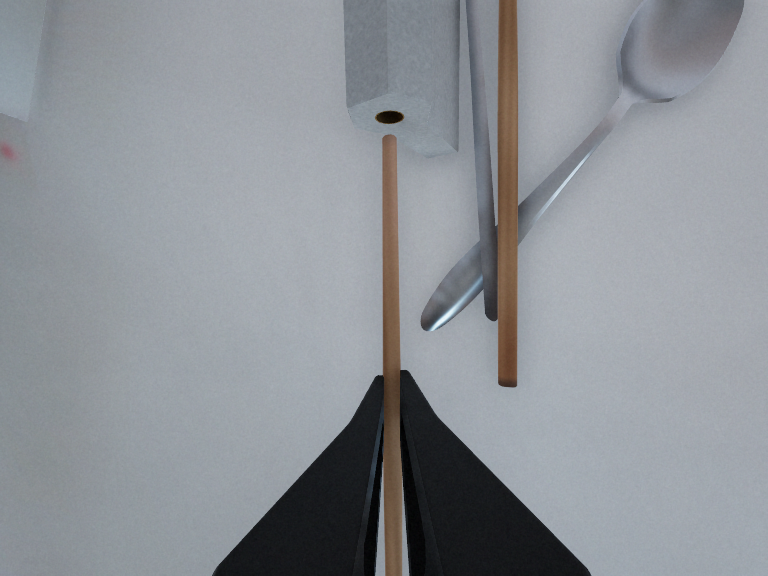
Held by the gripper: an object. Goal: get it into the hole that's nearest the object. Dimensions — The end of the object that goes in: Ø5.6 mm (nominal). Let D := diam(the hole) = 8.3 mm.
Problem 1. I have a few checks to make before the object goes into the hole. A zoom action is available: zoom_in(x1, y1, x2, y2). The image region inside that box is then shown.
zoom_in(320, 100, 480, 260)
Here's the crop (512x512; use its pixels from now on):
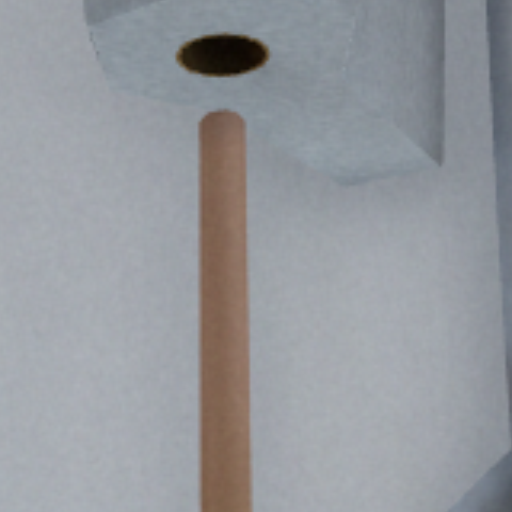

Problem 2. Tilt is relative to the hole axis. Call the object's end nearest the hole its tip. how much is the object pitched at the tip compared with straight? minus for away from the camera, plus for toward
+6°

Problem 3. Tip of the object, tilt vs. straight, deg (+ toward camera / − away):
6°

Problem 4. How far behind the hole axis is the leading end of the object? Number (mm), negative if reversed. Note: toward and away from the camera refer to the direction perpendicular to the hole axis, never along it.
0
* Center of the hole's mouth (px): (222, 56)
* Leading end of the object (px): (222, 114)
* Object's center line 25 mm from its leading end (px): (224, 376)
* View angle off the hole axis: 67 degrees
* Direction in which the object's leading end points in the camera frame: [-0.01, -0.98, -0.22]
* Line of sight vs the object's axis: 75 degrees
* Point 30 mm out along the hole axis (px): (227, 372)
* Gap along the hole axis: 5 mm
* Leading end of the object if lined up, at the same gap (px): (223, 113)
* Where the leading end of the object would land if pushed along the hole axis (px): (221, 57)
